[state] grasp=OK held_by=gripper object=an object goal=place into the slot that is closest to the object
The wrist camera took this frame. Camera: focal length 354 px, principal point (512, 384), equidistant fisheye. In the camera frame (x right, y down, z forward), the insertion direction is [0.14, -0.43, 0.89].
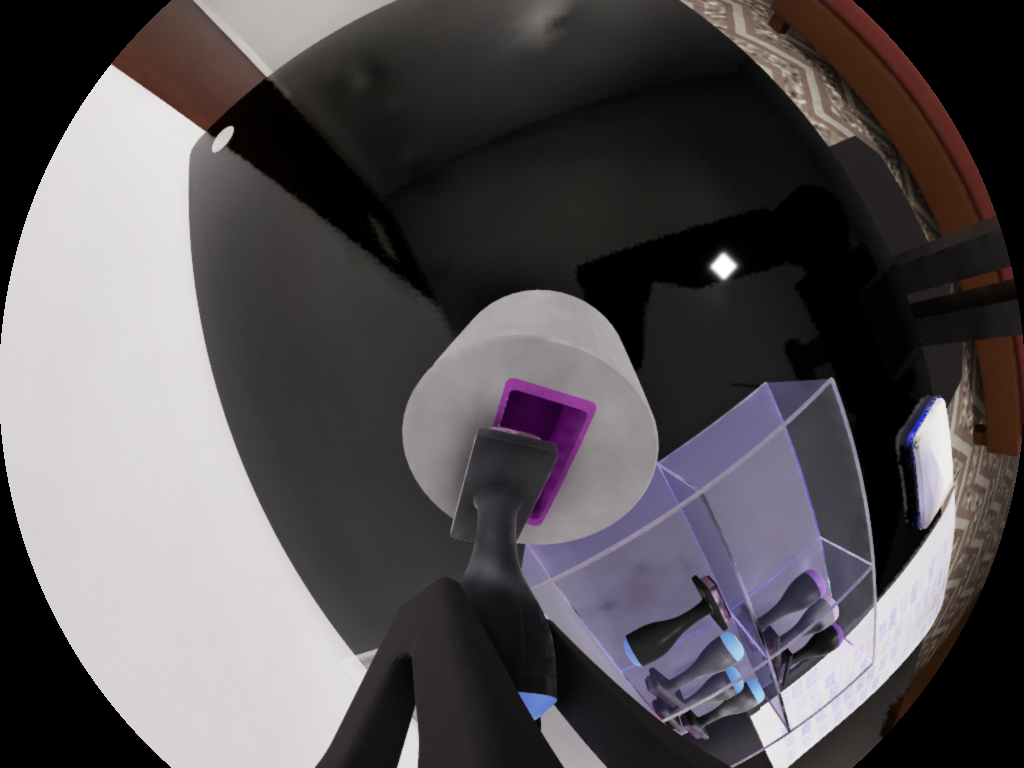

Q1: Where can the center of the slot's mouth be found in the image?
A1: (526, 463)

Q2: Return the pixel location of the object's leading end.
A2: (499, 478)

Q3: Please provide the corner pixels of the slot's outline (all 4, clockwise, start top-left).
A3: (510, 388), (589, 412), (538, 520), (475, 502)

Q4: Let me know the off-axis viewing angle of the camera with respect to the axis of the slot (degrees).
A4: 39°

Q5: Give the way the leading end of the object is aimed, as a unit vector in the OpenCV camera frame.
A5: [0.01, -0.49, 0.87]

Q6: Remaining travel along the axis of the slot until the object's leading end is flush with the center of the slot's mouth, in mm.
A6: 2.5 mm

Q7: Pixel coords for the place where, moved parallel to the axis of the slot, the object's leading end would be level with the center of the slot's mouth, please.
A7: (500, 472)

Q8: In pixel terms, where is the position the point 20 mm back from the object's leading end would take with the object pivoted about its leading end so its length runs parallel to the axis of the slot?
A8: (484, 535)

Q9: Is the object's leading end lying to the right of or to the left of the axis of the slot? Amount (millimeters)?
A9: left, 6.1 mm

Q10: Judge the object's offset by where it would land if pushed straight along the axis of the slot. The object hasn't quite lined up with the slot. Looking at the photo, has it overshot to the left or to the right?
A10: It has overshot to the left.

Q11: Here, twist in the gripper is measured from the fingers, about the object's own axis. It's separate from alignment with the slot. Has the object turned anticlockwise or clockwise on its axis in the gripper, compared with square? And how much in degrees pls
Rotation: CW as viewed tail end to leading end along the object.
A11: anticlockwise, 30°

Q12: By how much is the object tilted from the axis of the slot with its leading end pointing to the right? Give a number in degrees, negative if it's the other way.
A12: -8

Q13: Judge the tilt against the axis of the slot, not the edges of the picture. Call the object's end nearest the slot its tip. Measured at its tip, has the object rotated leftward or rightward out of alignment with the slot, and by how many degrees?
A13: Leftward, 8°

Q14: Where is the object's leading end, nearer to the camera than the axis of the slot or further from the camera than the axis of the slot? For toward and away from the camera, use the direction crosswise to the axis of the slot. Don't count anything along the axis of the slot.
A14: further

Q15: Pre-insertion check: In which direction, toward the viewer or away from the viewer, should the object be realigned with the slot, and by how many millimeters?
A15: Toward the viewer, 4.7 mm

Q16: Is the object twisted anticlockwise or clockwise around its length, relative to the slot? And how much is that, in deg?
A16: 0°

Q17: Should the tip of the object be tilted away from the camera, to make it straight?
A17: Yes

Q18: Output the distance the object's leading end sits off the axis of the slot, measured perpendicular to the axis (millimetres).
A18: 7.7 mm
